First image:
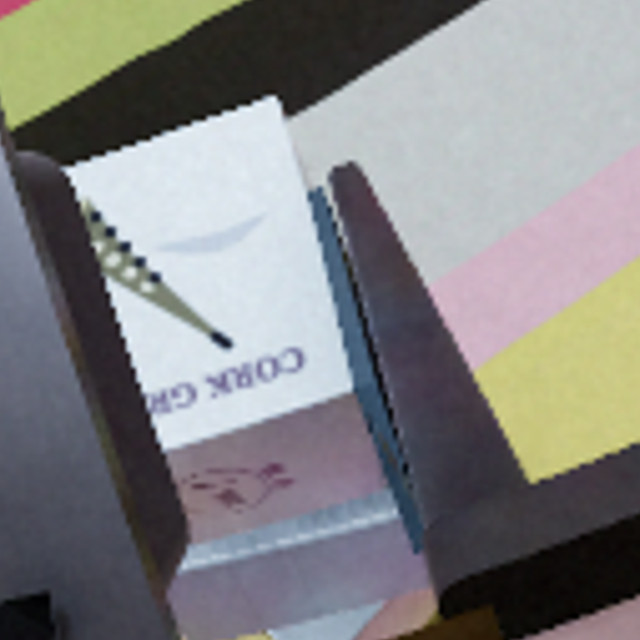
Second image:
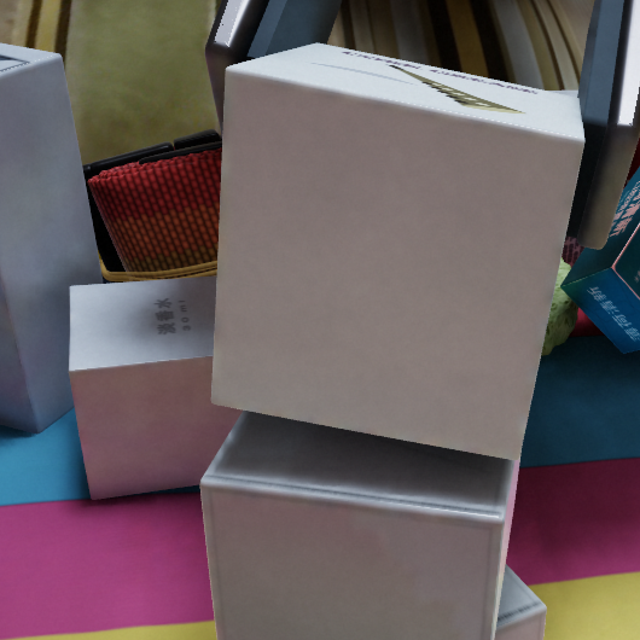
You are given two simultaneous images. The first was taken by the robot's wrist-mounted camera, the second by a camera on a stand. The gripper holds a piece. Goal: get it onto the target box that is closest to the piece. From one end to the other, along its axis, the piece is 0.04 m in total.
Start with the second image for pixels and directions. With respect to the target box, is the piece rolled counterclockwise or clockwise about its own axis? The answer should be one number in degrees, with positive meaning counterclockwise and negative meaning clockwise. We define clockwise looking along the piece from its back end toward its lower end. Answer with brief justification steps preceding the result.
Across its lower end, its midline runs from (255, 348) to (526, 399)
Matched to the target box, that would run from (255, 347) to (526, 399)
So it's rolled about 1° counterclockwise
So: 1
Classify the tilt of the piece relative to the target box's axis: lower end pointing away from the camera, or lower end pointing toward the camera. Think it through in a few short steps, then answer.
If it were straight, the piece would be seen about 59° from end-on
It's seen about 66° from end-on
Its back end leans 66 - 59 = 7° away from the camera, so its lower end points toward the camera
So: toward
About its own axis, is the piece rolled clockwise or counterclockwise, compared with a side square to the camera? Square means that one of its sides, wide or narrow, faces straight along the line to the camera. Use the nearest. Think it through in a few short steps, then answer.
Across its lower end, its midline runs from (255, 348) to (526, 399)
Square to the camera, that would run from (251, 354) to (526, 392)
So it's rolled about 7° clockwise
So: clockwise
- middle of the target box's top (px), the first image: (248, 409)
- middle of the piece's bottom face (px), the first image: (238, 396)
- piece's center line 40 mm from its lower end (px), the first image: (152, 280)
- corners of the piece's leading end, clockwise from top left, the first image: (85, 318), (336, 235), (413, 480), (131, 564)
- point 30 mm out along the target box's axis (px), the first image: (204, 299)
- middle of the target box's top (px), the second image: (387, 405)
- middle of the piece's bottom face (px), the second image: (391, 373)
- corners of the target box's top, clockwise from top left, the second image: (294, 319), (534, 347), (509, 519), (194, 482)
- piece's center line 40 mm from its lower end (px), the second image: (430, 83)
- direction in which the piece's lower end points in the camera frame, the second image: [-0.18, 0.88, 0.44]
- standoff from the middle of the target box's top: 5.2 mm
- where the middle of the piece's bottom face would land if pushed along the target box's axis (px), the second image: (391, 404)
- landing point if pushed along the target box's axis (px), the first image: (245, 413)
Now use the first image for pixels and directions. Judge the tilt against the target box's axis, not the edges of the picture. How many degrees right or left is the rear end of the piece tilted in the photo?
6° left.
